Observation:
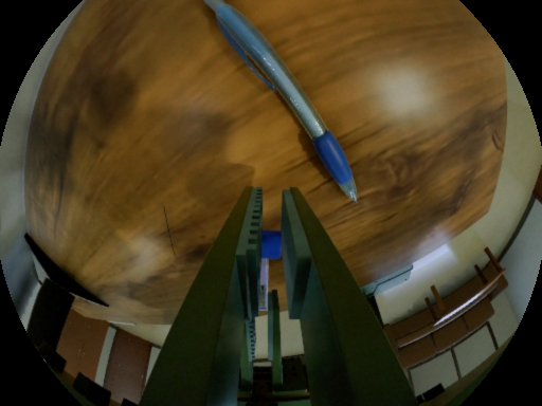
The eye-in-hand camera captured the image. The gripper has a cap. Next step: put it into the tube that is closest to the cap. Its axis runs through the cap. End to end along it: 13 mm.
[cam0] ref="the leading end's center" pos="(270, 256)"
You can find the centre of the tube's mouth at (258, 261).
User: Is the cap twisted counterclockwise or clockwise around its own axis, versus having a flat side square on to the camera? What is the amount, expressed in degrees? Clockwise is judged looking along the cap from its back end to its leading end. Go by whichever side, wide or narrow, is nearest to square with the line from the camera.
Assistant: clockwise, 1.1°

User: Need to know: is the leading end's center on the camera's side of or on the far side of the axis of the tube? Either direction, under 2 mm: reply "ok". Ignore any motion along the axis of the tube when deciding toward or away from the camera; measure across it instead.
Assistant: camera's side

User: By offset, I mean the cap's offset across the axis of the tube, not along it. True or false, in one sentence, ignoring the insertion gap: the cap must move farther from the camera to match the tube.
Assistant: True, it must move farther from the camera.

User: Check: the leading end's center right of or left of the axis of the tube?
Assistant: right

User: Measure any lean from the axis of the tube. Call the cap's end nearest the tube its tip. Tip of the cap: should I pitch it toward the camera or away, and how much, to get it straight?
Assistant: Away, 16.5°

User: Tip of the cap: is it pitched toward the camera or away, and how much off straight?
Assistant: Toward, 16.5°

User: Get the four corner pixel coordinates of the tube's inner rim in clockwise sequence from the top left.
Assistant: (249, 258), (267, 258), (267, 264), (248, 264)

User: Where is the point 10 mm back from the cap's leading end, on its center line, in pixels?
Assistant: (270, 238)

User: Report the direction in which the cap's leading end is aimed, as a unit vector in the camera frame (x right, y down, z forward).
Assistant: [-0.02, 0.93, 0.36]

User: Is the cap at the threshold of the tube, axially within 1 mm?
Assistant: no

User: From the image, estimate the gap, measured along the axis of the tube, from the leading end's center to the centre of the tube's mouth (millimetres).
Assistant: 10.4 mm

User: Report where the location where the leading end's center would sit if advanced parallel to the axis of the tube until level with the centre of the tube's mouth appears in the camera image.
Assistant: (270, 268)
